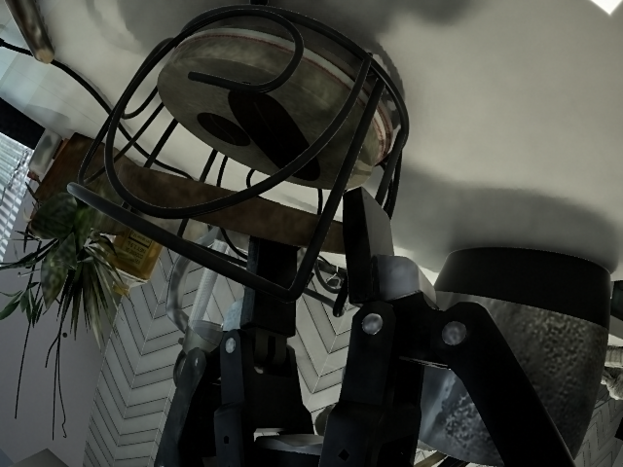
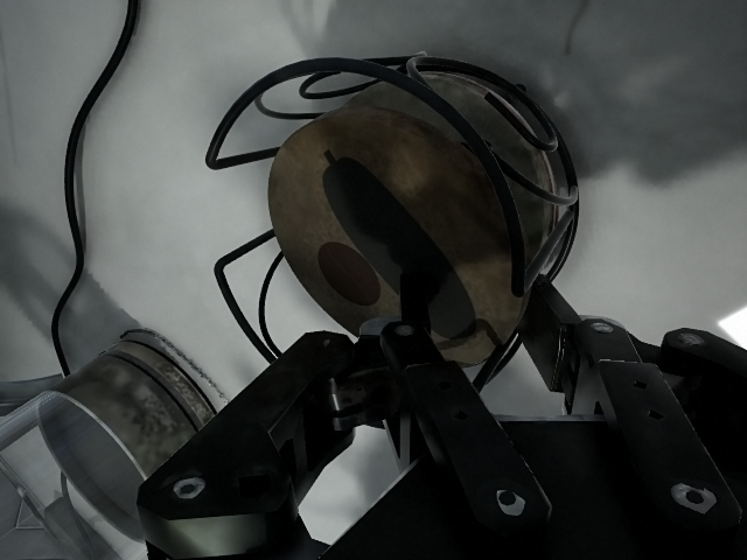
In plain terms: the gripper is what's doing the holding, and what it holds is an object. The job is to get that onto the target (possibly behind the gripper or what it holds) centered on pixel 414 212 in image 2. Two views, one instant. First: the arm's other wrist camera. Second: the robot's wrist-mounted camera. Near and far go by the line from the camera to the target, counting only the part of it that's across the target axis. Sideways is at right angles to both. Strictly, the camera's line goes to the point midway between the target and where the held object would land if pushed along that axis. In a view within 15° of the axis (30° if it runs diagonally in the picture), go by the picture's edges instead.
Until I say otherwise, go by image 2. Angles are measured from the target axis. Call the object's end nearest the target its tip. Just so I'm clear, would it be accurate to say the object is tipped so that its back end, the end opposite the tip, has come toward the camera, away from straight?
No
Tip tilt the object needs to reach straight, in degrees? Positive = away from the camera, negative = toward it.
+12°
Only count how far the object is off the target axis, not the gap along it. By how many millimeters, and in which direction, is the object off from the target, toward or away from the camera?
1.3 mm toward the camera
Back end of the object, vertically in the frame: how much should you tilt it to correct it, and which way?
7°, up
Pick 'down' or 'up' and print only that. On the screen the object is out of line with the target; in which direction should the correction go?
up
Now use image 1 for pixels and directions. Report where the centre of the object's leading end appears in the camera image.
[244, 195]
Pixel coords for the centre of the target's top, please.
[258, 137]
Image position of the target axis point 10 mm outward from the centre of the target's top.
[248, 157]
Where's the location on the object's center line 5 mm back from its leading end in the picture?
[240, 207]
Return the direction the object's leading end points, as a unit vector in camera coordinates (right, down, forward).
[0.27, -0.96, -0.05]
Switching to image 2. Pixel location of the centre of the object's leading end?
[393, 244]
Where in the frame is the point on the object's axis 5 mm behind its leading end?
[386, 252]
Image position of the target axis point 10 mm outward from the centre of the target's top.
[402, 220]
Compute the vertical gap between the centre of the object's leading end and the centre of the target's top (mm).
25.6
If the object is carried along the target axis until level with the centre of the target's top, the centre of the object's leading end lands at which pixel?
[424, 221]
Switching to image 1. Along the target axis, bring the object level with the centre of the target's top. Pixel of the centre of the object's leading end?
[269, 140]
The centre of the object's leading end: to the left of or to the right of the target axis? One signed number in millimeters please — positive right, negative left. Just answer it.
+4.9
